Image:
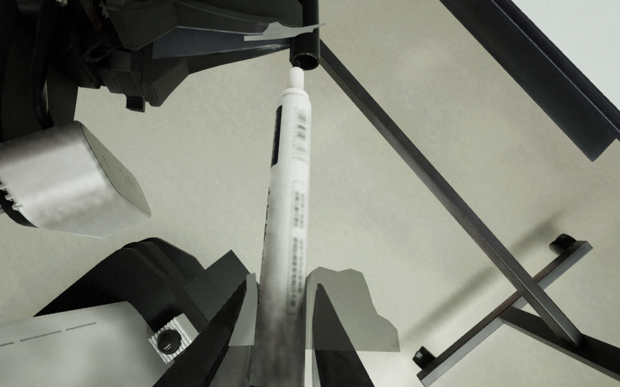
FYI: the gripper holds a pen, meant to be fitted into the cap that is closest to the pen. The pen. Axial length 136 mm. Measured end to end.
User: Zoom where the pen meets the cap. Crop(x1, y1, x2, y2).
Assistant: crop(240, 20, 340, 120)
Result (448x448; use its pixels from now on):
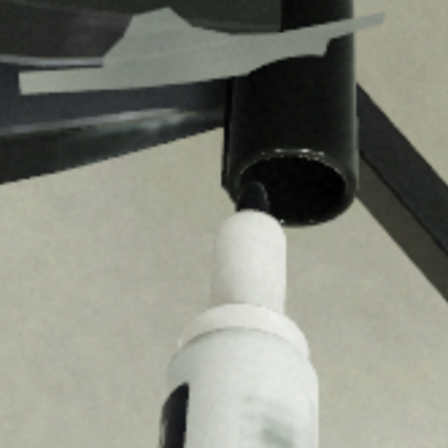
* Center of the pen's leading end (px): (253, 184)
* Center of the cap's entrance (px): (291, 191)
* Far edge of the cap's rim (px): (290, 222)
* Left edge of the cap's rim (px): (237, 188)
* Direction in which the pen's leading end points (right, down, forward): [0.02, -0.90, 0.44]
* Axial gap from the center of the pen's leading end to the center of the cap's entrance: 2.3 mm
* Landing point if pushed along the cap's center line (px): (254, 164)
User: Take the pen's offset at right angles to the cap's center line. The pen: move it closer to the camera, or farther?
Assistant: Farther
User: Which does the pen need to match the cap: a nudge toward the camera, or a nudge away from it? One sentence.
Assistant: It needs a nudge away from the camera.
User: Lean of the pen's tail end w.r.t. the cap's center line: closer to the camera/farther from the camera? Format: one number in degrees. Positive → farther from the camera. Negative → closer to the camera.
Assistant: -15
